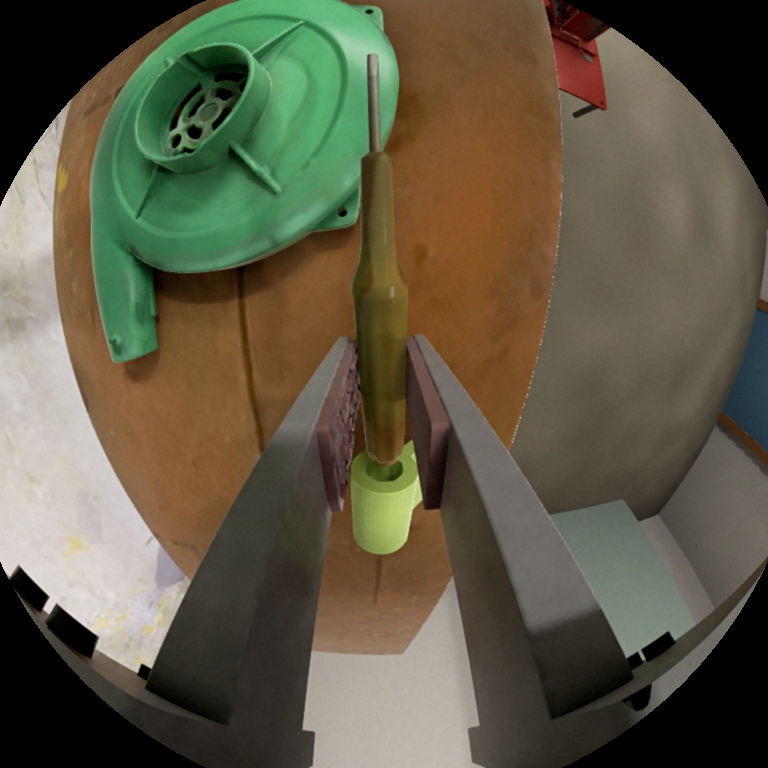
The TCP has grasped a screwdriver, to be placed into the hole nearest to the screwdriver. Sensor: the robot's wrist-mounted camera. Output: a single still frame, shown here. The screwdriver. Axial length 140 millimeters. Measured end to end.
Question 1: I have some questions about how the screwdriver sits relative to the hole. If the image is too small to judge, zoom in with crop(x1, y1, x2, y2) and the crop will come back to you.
crop(280, 340, 480, 540)
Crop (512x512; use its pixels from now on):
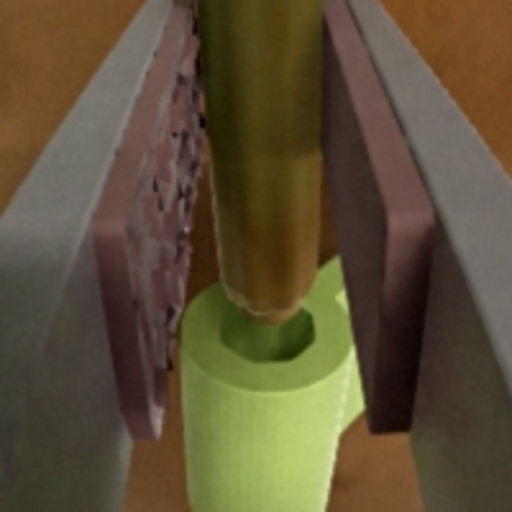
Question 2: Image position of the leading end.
(269, 307)
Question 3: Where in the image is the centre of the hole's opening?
(267, 328)
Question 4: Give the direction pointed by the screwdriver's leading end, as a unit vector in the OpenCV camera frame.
[0.03, 0.84, 0.54]
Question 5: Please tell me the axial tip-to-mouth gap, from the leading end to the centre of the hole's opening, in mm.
8.1 mm
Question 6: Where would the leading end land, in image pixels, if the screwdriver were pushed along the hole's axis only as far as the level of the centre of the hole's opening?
(267, 343)
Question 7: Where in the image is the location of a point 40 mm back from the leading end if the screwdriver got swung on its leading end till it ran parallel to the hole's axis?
(282, 77)
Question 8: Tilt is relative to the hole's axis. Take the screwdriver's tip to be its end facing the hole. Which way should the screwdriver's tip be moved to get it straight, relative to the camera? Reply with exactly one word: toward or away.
toward
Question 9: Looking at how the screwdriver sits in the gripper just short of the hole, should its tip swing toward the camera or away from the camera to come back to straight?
Its tip should swing 4.9° toward the camera.
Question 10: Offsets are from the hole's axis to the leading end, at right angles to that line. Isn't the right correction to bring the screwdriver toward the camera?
No
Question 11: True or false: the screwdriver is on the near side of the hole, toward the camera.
True
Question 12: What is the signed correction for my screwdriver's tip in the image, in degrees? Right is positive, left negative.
-3.5°
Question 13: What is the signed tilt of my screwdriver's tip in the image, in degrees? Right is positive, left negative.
3.5°
